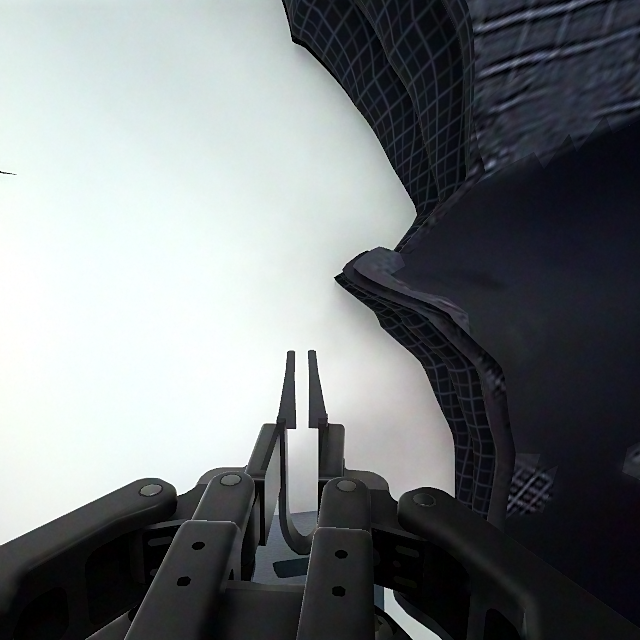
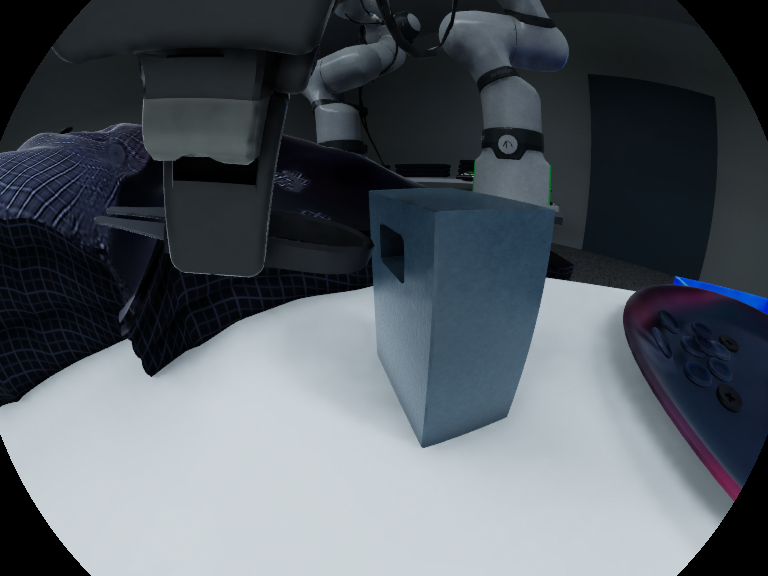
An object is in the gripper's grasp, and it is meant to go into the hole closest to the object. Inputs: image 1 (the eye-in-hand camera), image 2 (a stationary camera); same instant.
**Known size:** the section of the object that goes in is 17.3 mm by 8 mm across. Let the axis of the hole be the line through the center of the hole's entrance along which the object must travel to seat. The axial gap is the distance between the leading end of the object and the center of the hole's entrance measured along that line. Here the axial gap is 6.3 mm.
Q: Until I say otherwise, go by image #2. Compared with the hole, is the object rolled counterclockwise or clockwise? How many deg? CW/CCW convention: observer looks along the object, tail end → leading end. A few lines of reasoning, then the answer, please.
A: Across its leading end, its midline runs from (364, 263) to (374, 241)
Matched to the hole, that would run from (366, 266) to (373, 239)
So it's rolled about 20° clockwise
Answer: Clockwise, 20°

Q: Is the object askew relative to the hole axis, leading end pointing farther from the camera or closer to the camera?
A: Farther

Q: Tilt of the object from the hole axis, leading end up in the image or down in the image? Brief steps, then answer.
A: Leading end at (369, 252)
50 mm back along its center line: (187, 224)
If it were straight, that would be at (196, 278)
The difference has a component of 52.4 px up in the image
At about 3.79 px/mm, that's 52.4 / 3.79 = 13.8 mm
Its tail end leans asin(13.8 / 50) = 16° that way, so its leading end points down in the image
Answer: Down

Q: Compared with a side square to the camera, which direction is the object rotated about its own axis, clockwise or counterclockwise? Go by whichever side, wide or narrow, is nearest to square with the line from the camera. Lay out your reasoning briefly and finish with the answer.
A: Across its leading end, its midline runs from (364, 263) to (374, 241)
Square to the camera, that would run from (367, 266) to (372, 238)
So it's rolled about 32° clockwise
Answer: Clockwise

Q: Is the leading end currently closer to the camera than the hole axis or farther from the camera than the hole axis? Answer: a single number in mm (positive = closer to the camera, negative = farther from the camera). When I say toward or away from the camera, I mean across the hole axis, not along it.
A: 0.3
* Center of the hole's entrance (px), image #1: (304, 566)
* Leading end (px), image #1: (303, 548)
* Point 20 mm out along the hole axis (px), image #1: (304, 510)
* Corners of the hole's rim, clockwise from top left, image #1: (270, 562), (328, 554), (339, 570), (277, 579)
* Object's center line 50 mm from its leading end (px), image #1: (302, 426)
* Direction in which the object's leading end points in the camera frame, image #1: [0.00, 0.96, 0.27]
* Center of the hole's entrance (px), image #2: (390, 250)
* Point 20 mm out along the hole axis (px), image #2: (320, 259)
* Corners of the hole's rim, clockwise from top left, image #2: (379, 221), (404, 237), (404, 286), (381, 260)
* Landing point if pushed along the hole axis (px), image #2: (391, 250)
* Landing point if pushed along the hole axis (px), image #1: (303, 566)

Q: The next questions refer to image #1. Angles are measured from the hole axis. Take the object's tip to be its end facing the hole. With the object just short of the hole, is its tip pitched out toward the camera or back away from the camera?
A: Back away from the camera

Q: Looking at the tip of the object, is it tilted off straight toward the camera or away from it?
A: Away
